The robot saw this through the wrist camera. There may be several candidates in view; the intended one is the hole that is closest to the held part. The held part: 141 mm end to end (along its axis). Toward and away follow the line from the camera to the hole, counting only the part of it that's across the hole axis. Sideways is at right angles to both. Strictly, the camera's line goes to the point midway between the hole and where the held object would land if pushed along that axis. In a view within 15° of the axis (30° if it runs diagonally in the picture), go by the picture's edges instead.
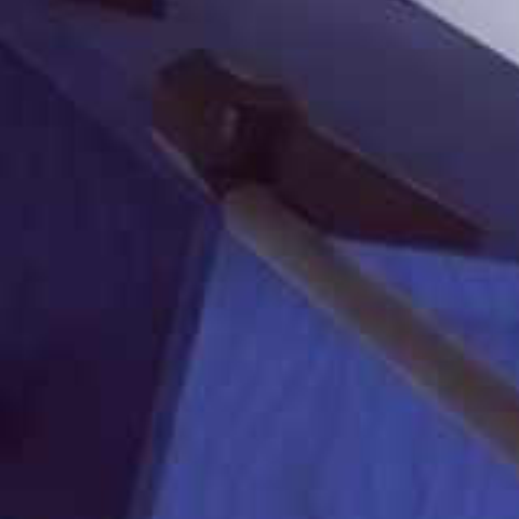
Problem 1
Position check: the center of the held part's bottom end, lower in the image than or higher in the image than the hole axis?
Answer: Lower
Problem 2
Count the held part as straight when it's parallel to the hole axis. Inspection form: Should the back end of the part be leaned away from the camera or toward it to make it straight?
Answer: The back end should be leaned 7° away from the camera.
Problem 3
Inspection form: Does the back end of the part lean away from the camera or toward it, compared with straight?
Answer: The back end leans 7° toward the camera.
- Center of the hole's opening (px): (251, 144)
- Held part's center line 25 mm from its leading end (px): (320, 269)
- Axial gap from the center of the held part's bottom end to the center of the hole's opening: 2 mm
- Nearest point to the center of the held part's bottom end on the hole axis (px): (260, 151)
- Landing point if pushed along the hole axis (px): (226, 194)
